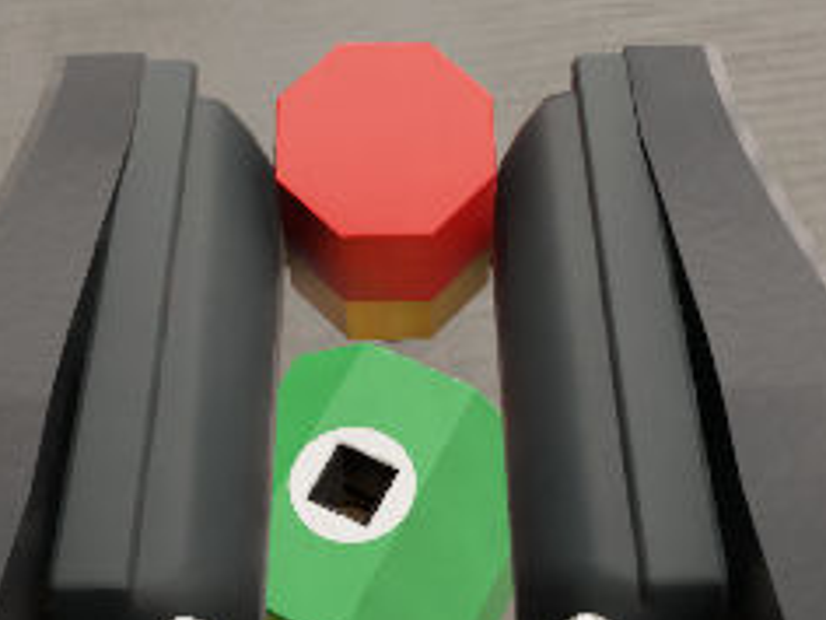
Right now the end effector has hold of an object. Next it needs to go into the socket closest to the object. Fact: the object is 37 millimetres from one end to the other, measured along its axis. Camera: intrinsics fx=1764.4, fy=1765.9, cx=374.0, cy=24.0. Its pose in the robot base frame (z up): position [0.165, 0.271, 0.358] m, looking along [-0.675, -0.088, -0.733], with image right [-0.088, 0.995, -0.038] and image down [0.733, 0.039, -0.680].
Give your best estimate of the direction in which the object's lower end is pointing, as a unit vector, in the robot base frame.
[-0.20, -0.03, -0.98]
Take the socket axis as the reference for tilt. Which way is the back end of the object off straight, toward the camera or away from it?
Toward the camera, by 12°.
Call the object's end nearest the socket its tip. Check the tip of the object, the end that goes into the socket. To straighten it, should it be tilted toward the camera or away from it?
Toward the camera
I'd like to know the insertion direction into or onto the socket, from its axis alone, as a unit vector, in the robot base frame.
[0.00, 0.00, -1.00]
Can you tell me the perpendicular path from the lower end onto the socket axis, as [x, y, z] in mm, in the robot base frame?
[0.0, -5.1, 0.0]
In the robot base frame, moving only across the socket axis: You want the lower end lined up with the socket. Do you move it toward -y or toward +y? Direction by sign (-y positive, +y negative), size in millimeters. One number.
5.1
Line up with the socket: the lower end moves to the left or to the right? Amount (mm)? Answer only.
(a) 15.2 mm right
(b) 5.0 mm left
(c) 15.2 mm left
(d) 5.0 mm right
b
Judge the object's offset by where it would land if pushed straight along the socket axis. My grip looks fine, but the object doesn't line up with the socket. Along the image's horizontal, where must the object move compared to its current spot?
To the left of it.
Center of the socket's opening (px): (352, 483)
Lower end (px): (392, 324)
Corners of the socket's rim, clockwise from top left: (340, 444), (396, 470), (365, 523), (309, 496)
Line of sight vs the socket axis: 28°
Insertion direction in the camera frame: [0.04, 0.68, 0.73]
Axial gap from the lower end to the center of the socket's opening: 30.1 mm
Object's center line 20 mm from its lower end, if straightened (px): (385, 189)
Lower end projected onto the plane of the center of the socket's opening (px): (401, 486)
